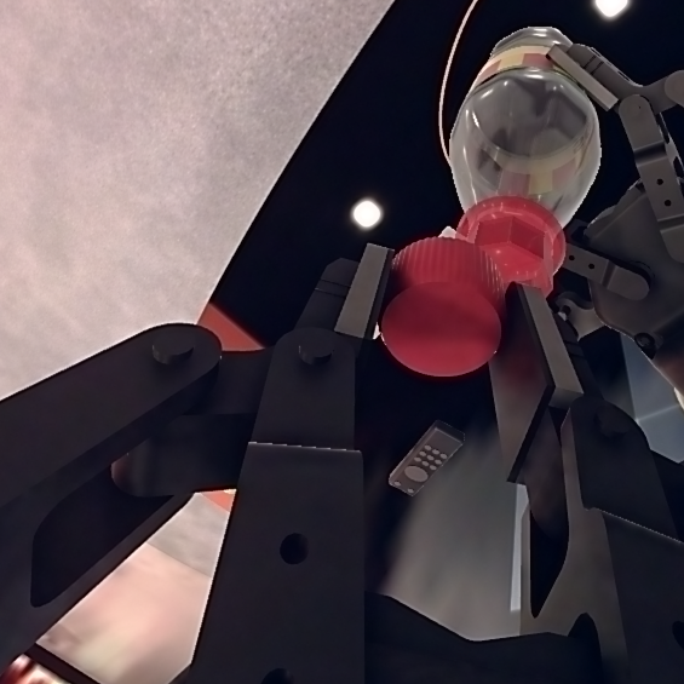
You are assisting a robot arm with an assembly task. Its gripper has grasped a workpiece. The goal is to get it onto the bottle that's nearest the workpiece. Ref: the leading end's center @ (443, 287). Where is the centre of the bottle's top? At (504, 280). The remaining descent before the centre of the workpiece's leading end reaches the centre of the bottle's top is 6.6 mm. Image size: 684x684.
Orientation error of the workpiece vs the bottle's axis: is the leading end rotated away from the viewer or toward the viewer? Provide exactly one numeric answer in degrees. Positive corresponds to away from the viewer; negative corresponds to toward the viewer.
5
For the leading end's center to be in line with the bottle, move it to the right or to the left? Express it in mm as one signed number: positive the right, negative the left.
14.9
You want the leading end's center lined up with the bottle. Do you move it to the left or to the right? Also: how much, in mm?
Right, 14.9 mm
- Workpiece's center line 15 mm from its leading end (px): (441, 328)
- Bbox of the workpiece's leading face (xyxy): [384, 236, 502, 333]
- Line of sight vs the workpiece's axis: 37 deg
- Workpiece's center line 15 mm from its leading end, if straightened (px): (430, 330)
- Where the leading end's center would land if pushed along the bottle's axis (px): (448, 271)
